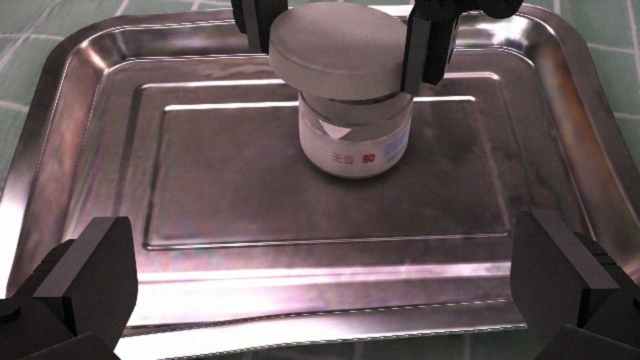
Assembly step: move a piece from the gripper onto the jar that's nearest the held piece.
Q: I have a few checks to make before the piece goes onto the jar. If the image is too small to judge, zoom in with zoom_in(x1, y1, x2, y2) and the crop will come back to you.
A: zoom_in(220, 0, 490, 270)
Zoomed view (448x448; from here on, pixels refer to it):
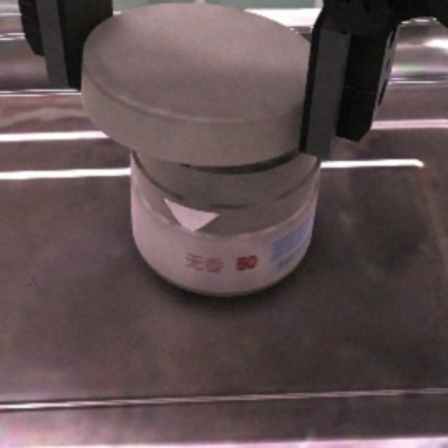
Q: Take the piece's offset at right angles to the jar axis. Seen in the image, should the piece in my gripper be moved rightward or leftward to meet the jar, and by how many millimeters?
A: Rightward, 7 mm
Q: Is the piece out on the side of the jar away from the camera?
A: No
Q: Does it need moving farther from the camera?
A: Yes.
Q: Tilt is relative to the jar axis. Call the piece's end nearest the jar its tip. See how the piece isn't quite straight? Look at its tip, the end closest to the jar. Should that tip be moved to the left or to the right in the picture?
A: Right
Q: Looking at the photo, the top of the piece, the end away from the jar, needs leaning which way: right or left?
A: left
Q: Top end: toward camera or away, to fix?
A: toward
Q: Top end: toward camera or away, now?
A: away
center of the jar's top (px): [228, 105]
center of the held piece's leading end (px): [199, 101]
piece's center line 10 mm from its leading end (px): [203, 61]
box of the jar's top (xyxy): [131, 42, 325, 175]
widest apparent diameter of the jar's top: 194 px
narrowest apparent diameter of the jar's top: 131 px
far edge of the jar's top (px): [230, 43]
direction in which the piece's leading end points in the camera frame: [-0.08, 0.76, 0.64]
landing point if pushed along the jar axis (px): [198, 137]
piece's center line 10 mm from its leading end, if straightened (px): [200, 66]
